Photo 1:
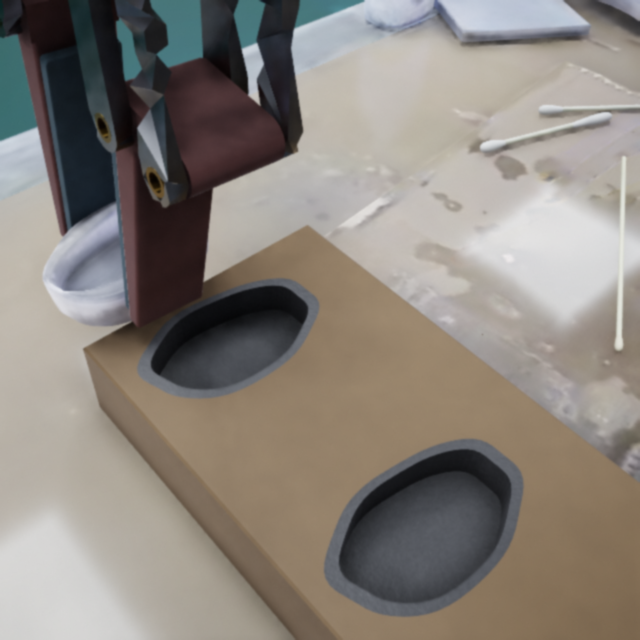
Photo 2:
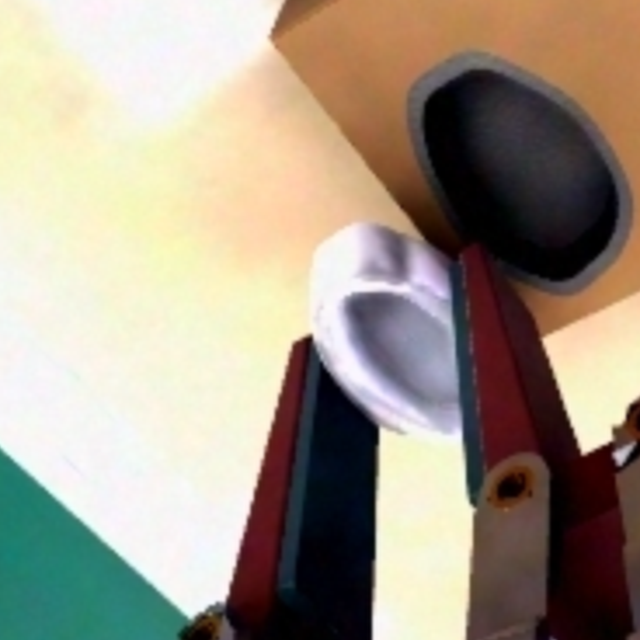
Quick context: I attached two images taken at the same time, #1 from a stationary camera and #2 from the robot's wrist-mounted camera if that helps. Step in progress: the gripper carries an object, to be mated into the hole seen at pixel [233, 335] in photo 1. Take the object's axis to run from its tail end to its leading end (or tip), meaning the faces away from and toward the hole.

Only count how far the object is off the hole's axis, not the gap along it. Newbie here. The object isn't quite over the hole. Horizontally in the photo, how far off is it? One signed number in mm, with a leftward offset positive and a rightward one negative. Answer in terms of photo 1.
+25.3 mm
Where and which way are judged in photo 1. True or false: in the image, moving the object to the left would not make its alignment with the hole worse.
False
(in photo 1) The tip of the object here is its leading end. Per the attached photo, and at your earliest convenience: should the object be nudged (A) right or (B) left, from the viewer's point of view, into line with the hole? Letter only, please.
A
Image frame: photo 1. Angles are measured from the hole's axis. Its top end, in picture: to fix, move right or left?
right
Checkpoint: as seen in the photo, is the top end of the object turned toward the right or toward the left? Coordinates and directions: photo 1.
left
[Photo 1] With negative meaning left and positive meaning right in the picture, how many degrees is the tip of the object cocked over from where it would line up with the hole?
3°
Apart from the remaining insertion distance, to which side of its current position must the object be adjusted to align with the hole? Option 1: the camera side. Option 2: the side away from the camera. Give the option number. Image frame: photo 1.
1
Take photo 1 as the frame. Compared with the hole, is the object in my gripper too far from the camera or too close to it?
It's too far from the camera.
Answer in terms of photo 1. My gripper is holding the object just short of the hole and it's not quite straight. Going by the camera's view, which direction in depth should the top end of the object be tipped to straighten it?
Away from the camera
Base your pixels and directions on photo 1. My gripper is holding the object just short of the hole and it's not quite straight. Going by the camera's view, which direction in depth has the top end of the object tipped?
Toward the camera
